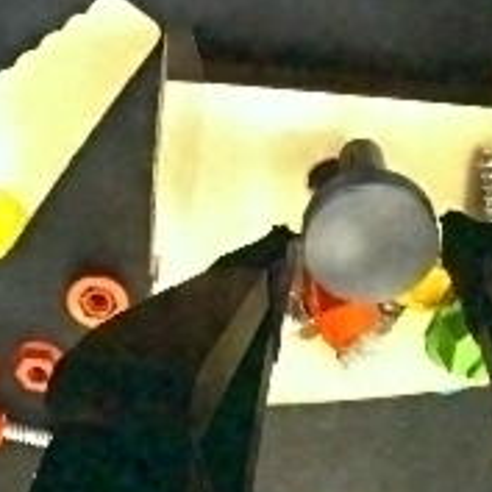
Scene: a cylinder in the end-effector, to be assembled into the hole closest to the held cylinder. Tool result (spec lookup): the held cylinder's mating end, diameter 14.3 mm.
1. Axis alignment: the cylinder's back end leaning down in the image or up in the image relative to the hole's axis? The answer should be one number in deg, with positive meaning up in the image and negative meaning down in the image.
-1
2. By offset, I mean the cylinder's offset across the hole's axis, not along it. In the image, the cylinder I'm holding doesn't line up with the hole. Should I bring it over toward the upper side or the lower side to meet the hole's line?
lower
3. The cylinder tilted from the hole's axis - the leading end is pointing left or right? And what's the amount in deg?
Right, 16°
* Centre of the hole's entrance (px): [331, 181]
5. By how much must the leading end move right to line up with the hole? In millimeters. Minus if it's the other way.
-6.6
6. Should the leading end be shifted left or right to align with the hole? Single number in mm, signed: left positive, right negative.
+6.6
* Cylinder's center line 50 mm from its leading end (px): [370, 238]
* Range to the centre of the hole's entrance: 20.7 cm
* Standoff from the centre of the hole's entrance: 11.3 mm
